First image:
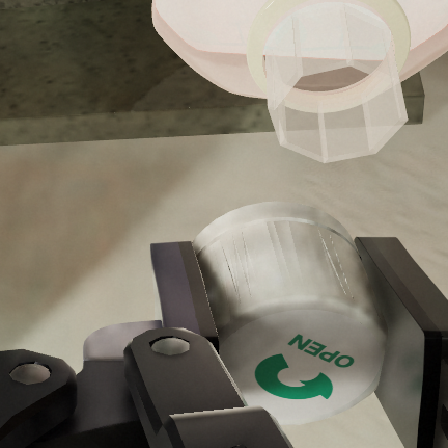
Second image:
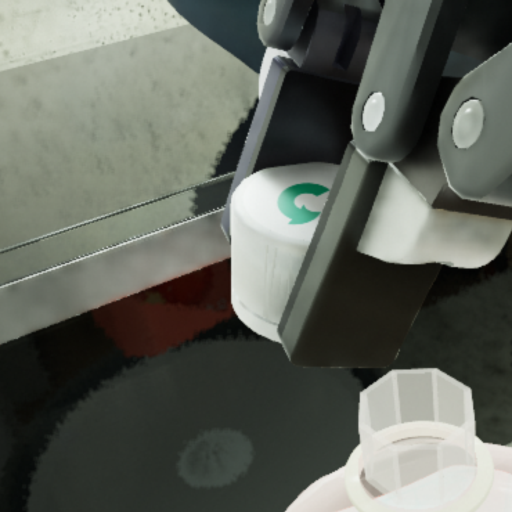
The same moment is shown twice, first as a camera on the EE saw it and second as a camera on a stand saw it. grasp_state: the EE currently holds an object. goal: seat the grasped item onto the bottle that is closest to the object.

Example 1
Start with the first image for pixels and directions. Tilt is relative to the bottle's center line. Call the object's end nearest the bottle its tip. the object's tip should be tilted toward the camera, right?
yes

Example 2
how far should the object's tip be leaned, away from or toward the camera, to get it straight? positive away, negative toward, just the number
-6.0°

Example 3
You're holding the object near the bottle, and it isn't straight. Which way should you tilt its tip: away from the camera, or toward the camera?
toward

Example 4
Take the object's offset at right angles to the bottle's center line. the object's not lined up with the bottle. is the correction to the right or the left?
to the right

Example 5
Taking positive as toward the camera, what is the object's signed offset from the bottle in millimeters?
-12.3 mm

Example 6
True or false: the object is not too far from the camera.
False

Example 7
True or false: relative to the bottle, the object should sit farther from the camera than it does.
False

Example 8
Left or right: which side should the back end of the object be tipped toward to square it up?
Left

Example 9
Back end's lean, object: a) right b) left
a

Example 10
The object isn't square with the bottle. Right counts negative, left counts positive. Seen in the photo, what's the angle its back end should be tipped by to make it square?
8.3°
